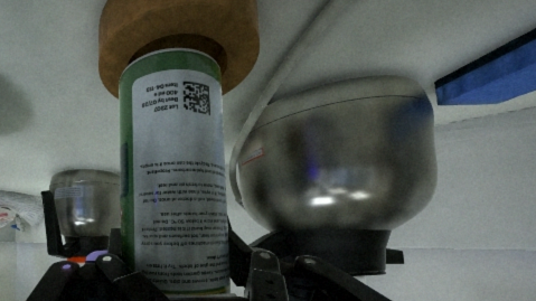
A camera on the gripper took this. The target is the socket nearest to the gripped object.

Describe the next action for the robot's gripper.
Shift the gripped object 4.4 mm right and 3.4 mm to the far side. Then guide it straight in.
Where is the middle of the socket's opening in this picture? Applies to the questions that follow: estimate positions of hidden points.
[174, 73]
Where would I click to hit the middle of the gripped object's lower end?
[168, 82]
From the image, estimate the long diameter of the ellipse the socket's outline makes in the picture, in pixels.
103
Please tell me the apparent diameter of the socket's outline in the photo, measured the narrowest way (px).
65
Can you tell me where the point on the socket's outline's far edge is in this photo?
[174, 100]
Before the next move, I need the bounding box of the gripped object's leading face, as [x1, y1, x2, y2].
[119, 45, 220, 106]
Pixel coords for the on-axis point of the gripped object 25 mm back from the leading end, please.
[169, 119]
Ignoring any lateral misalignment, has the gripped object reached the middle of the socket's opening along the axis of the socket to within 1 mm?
no
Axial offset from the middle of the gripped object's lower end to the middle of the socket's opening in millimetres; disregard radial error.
7.6 mm
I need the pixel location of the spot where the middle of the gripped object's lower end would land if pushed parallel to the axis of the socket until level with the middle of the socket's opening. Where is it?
[167, 71]
